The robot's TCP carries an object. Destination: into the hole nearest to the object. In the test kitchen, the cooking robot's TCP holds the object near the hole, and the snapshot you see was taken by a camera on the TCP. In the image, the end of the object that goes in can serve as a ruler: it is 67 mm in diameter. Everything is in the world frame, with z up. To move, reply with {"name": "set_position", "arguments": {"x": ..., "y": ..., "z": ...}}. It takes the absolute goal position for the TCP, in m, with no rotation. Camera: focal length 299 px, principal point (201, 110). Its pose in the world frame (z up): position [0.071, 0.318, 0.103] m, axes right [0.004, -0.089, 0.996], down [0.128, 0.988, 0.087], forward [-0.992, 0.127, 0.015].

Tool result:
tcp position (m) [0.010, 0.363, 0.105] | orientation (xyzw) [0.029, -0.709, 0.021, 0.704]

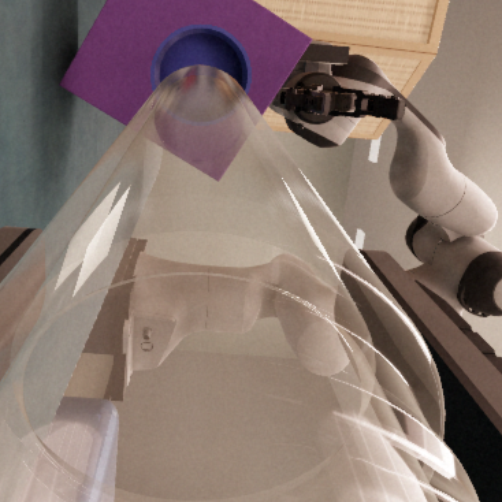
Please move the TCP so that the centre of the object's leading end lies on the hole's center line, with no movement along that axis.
{"name": "set_position", "arguments": {"x": 0.010, "y": 0.338, "z": 0.104}}
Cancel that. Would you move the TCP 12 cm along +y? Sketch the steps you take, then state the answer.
Now at [0.010, 0.363, 0.105]
Move by [0.000, 0.120, 0.000]
x: 0.010 + 0.000 = 0.010
y: 0.363 + 0.120 = 0.483
z: 0.105 + 0.000 = 0.105
=> {"name": "set_position", "arguments": {"x": 0.010, "y": 0.483, "z": 0.105}}
